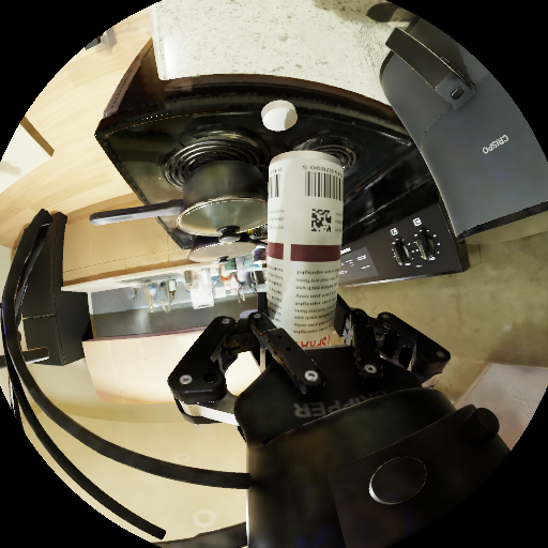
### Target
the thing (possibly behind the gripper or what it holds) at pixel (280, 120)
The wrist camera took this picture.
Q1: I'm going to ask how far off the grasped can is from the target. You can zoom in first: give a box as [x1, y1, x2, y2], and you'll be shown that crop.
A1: [150, 20, 400, 270]
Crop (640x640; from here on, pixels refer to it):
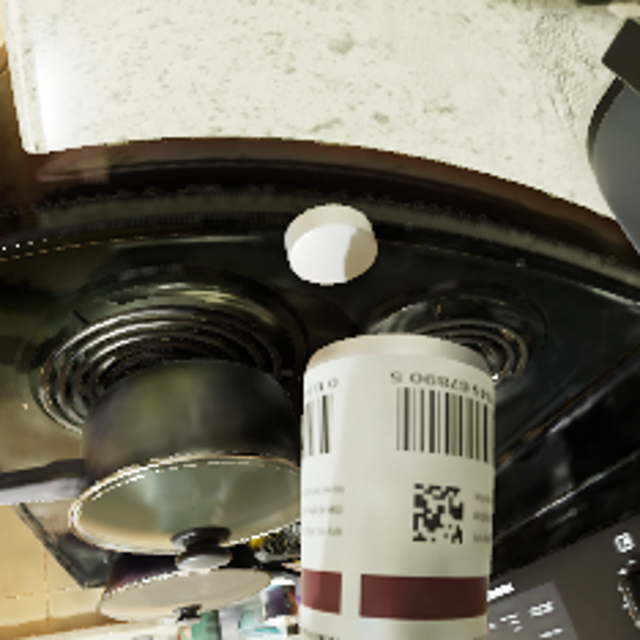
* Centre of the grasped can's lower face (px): x=398, y=364
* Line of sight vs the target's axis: 43°
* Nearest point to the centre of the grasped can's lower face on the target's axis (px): x=358, y=341
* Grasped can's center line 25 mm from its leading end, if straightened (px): x=419, y=439
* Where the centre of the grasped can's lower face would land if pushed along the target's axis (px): x=372, y=280
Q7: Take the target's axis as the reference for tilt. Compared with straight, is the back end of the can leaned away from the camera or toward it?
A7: Away from the camera
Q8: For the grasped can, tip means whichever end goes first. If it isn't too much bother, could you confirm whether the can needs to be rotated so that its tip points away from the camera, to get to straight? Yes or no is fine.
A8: Yes
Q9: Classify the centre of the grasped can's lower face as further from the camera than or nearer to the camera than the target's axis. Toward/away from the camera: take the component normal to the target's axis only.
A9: Further
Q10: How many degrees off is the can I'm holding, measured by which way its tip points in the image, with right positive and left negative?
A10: 14°
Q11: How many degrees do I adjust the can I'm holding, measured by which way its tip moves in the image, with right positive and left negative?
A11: -14°
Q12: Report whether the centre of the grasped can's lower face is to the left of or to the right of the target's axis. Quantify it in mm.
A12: Right, 8.8 mm
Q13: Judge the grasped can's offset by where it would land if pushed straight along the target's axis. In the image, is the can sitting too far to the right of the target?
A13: Yes
